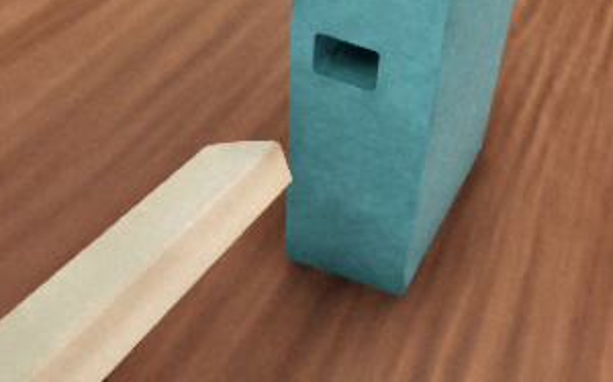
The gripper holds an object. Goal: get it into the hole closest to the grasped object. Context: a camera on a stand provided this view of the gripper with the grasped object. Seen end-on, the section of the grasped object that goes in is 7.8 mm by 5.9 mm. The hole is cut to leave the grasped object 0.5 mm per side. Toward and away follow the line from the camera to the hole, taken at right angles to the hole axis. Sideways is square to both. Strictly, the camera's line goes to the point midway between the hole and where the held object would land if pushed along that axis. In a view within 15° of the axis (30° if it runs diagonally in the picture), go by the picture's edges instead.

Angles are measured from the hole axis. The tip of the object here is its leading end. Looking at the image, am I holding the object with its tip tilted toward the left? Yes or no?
No

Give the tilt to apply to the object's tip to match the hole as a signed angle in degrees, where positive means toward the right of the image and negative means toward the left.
-3°

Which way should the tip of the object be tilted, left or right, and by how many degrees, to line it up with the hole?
Left, 3 degrees

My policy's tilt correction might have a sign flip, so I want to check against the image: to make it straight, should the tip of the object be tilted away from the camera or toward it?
The tip should be tilted toward the camera.

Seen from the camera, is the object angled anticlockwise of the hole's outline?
Yes
